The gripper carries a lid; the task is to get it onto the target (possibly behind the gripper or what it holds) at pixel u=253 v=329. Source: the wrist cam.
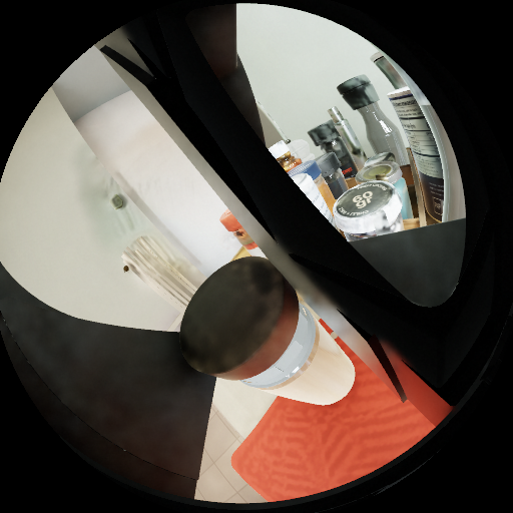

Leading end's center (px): (241, 320)
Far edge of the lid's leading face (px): (215, 299)
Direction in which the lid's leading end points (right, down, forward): [0.55, 0.63, 0.56]
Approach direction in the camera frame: [0.59, 0.68, 0.42]
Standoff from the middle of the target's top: 7.3 mm
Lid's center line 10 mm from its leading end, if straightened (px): (225, 307)
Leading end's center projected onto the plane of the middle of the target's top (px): (252, 329)
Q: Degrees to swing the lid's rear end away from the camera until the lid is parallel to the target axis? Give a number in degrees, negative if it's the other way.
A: 8.2
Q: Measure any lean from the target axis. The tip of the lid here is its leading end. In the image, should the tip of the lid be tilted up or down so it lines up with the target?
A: down
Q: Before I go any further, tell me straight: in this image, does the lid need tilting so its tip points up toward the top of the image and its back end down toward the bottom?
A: No
